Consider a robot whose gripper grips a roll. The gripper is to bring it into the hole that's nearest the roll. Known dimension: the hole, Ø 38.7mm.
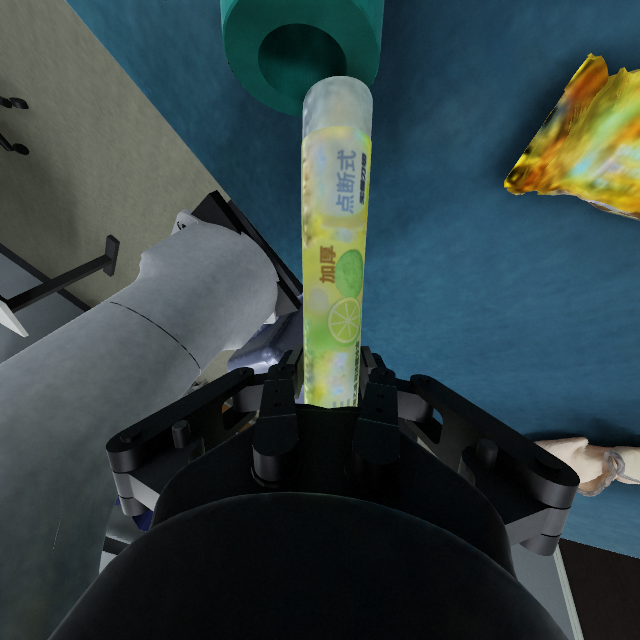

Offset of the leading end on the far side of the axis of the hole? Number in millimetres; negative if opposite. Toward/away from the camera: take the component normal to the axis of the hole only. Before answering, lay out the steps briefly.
Leading end at [337, 102], hole at [303, 70]
Gap along the axis ≈ 1.7 mm
Pushed straight in, it lands at [337, 97]
Its miss has a component of 25.8 px away from the camera
Scale that way ≈ 1.66 px/mm
Offset = 25.8 / 1.66 = 15.5 mm
Answer: 15.5

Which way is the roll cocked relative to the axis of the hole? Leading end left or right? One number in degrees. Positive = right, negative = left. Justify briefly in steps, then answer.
Leading end at [337, 102]
50 mm back along its center line: [335, 208]
If it were straight, that would be at [332, 208]
The difference has a component of 2.3 px right
At about 1.75 px/mm, that's 2.3 / 1.75 = 1.3 mm
Its tail end leans asin(1.3 / 50) = 1° that way, so its leading end points left
Answer: -1
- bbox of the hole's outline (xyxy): [258, 23, 347, 101]
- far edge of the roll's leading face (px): [334, 123]
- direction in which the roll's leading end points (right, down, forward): [0.01, -0.97, -0.25]
